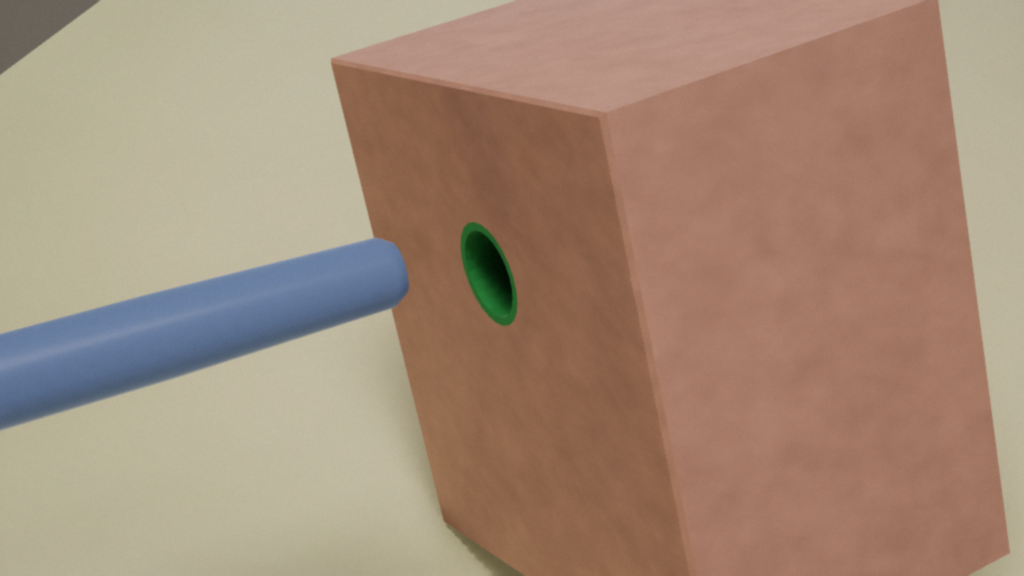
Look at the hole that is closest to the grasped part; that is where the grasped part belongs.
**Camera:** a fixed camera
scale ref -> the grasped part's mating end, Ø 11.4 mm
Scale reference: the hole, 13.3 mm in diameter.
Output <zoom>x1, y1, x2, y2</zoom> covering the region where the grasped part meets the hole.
<zoom>110, 0, 670, 560</zoom>
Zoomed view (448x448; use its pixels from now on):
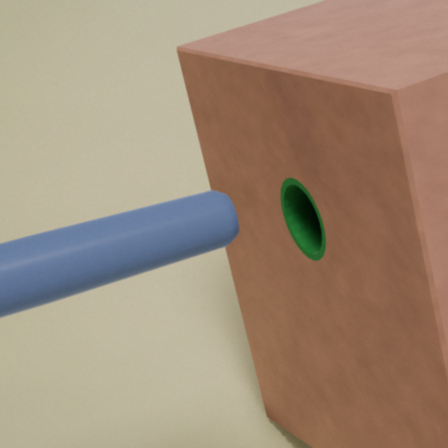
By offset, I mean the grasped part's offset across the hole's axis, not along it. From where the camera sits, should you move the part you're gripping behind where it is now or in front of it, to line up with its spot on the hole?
Behind
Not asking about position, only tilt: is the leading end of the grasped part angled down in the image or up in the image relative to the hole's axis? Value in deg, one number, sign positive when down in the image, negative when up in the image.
4
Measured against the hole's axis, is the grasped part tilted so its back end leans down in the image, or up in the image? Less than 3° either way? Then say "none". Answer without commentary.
Up
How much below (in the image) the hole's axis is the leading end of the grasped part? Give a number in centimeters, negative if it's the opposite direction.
-0.52
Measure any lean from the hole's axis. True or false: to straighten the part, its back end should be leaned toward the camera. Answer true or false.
true
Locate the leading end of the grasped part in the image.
(230, 215)
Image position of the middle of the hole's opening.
(302, 219)
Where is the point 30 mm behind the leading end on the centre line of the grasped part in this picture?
(62, 262)
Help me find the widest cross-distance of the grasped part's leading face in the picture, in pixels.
55 px
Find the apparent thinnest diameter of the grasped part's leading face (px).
17 px
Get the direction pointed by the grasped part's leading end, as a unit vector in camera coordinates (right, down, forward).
[0.89, -0.27, 0.36]
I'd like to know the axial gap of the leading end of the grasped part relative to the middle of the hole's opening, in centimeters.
1.60 cm
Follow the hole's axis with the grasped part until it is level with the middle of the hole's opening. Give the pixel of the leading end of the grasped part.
(309, 185)
